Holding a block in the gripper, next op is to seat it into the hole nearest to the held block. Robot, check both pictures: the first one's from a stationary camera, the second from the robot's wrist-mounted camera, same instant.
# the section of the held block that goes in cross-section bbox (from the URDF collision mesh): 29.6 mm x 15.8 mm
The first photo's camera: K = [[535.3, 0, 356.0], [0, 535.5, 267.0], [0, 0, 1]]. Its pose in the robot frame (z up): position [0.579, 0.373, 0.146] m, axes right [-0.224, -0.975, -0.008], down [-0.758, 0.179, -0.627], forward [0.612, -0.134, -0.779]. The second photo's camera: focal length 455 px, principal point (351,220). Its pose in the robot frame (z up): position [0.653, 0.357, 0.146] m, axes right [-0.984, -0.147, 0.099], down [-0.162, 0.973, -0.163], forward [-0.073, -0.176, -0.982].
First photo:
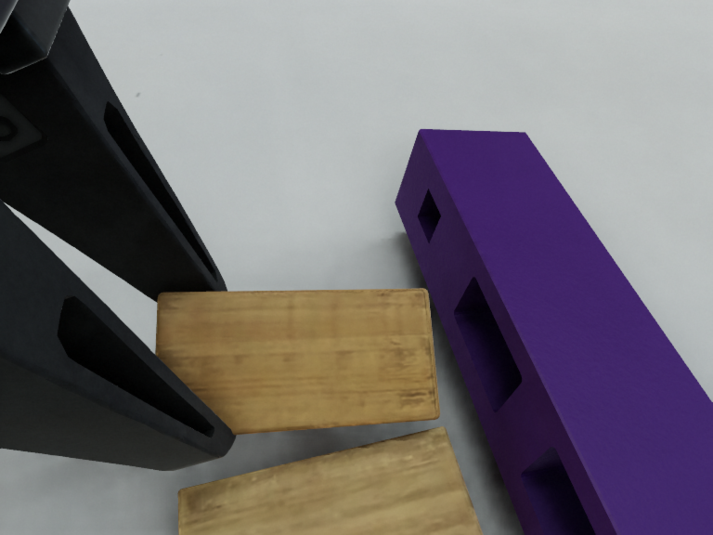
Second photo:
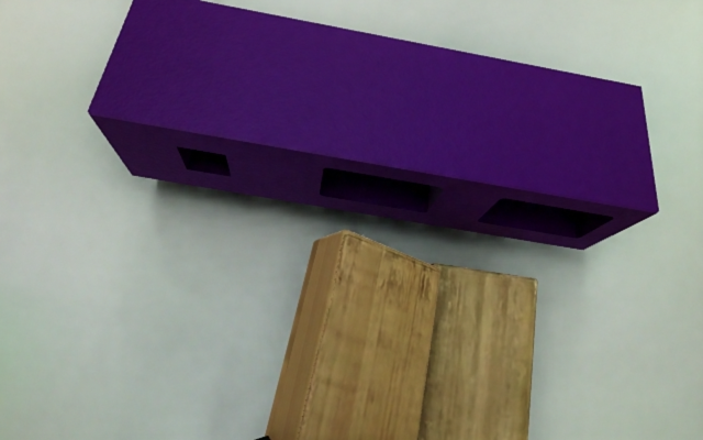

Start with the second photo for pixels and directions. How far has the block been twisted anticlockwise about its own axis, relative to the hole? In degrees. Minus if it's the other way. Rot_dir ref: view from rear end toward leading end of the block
-25

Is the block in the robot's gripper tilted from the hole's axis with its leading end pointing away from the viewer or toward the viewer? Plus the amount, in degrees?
toward, 1°

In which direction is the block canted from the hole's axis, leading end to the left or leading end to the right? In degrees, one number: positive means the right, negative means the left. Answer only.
5

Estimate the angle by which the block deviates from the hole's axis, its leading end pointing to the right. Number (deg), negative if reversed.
5

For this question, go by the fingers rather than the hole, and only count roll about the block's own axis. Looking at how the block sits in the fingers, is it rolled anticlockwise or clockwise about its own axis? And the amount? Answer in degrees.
clockwise, 25°

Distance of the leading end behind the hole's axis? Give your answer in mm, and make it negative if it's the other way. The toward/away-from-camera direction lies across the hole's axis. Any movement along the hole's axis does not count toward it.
0

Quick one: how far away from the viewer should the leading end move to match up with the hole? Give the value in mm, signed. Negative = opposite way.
0
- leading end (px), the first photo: (424,355)
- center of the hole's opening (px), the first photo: (484,342)
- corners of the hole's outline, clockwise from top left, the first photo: (474,274), (523,380), (494,414), (452,313)
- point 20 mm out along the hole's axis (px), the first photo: (409,350)
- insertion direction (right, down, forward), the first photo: [0.96, -0.05, 0.29]
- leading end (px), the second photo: (378,253)
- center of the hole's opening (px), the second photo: (378,191)
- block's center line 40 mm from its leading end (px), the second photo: (344,426)
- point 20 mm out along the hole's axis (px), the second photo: (370,265)
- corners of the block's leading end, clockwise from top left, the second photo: (312,238), (344,226), (443,268), (404,274)
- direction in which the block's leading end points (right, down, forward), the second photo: [0.20, -0.91, 0.35]
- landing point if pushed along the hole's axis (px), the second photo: (384,193)
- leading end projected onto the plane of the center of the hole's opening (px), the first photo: (486,348)
